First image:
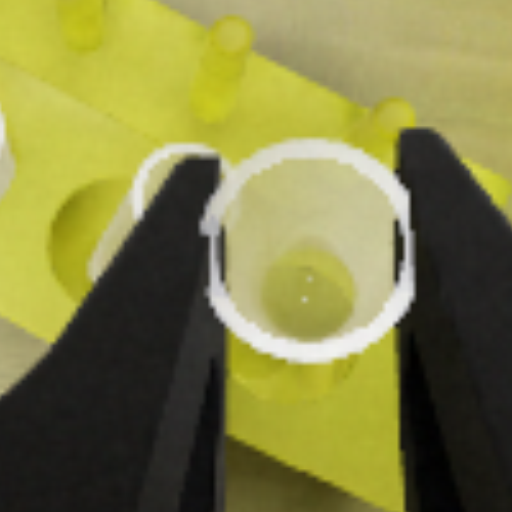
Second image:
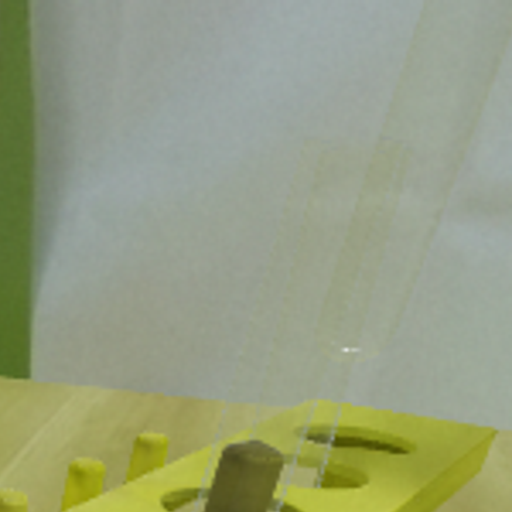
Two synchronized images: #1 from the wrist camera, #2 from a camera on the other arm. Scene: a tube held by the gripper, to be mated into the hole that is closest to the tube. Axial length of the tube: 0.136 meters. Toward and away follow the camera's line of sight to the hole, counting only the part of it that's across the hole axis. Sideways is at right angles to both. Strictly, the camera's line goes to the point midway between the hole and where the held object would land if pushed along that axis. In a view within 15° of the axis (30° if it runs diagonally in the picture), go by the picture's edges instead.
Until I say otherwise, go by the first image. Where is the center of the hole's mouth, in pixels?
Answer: (291, 335)
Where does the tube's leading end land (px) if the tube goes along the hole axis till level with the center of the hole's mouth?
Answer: (297, 297)
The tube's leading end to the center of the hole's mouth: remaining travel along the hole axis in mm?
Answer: 15.2 mm
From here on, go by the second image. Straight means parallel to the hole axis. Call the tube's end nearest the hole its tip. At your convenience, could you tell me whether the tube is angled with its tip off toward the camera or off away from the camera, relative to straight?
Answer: Away
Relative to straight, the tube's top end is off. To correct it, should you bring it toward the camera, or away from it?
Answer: away
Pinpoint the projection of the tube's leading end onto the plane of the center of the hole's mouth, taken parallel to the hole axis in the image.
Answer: (320, 434)
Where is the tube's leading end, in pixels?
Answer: (343, 361)
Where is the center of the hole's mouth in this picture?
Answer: (353, 438)
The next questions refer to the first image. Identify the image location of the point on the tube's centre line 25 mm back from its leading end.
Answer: (308, 290)
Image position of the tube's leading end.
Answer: (308, 294)
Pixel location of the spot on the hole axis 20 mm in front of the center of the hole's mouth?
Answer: (305, 334)
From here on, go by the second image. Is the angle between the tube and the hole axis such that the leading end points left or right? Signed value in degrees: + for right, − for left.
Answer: -2
